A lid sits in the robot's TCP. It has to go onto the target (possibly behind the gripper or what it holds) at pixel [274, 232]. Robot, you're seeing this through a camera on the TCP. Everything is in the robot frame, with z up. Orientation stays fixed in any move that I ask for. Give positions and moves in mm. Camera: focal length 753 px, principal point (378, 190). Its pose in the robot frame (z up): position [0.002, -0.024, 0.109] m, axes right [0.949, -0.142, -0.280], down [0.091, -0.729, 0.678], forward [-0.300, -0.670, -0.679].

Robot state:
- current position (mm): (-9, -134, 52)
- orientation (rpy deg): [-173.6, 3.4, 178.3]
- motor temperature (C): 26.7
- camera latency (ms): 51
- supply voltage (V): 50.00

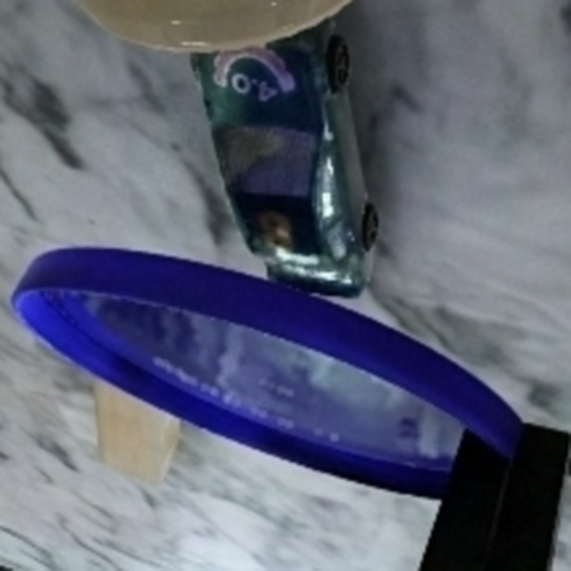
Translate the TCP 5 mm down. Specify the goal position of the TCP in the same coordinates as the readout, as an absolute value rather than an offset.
(-9, -134, 47)
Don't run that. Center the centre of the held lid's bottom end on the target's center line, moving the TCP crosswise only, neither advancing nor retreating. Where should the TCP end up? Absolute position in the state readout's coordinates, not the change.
(-18, -127, 52)
